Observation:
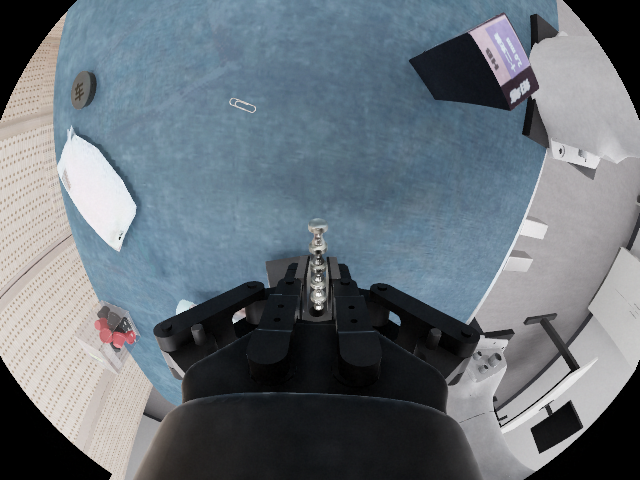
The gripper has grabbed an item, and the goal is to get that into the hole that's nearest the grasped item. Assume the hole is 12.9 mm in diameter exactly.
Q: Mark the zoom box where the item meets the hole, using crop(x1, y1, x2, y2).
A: crop(260, 250, 360, 350)
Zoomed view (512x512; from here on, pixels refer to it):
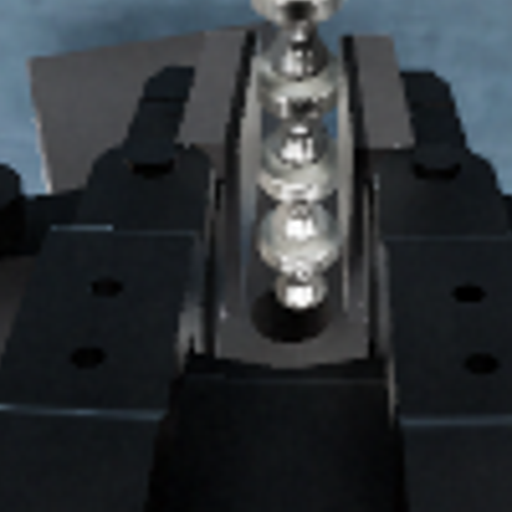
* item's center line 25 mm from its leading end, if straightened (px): (299, 173)
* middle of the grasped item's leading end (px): (300, 294)
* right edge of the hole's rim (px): (331, 313)
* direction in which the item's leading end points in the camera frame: [0.00, 0.82, 0.57]
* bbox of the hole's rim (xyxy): [250, 285, 331, 343]
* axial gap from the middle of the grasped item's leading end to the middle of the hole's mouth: 0.0027 m
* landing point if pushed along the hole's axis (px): (300, 306)
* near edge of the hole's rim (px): (290, 343)

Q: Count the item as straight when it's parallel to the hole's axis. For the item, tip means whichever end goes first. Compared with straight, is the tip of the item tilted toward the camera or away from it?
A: The tip is tilted 6° away from the camera.
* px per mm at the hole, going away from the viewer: 4.5
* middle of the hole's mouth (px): (290, 313)
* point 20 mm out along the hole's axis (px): (288, 220)
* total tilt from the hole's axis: 6°
